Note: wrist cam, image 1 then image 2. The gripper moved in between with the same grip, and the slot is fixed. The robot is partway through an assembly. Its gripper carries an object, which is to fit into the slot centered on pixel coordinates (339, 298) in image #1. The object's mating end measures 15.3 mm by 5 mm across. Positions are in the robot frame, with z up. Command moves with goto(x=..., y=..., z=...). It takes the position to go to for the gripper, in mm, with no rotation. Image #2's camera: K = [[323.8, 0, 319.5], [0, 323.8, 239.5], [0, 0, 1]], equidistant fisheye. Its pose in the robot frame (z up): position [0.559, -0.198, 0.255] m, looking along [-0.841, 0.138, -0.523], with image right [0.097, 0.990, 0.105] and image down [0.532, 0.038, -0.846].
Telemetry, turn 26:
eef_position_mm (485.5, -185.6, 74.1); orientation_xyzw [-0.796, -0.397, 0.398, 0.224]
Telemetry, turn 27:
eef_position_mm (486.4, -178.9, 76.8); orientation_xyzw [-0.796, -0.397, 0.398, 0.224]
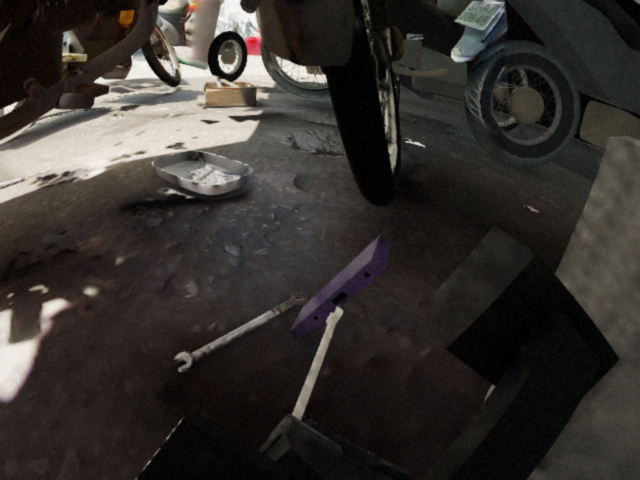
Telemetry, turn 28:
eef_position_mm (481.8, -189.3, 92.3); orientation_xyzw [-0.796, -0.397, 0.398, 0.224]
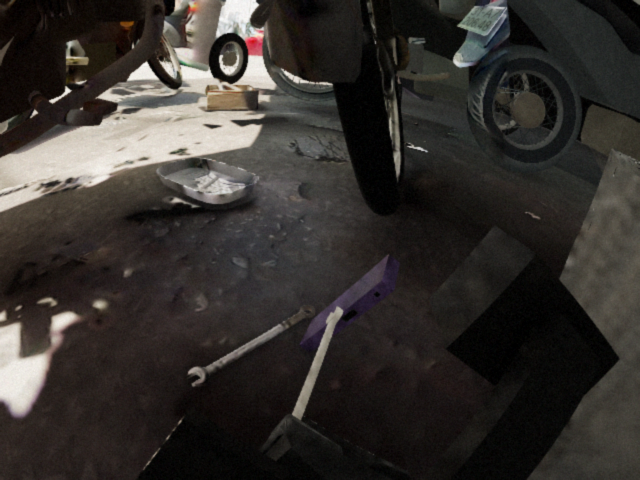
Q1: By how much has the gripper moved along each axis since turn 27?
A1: (-4.6, -10.4, 15.5)
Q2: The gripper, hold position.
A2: goto(x=481.8, y=-189.3, z=92.3)
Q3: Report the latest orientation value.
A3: [-0.796, -0.397, 0.398, 0.224]
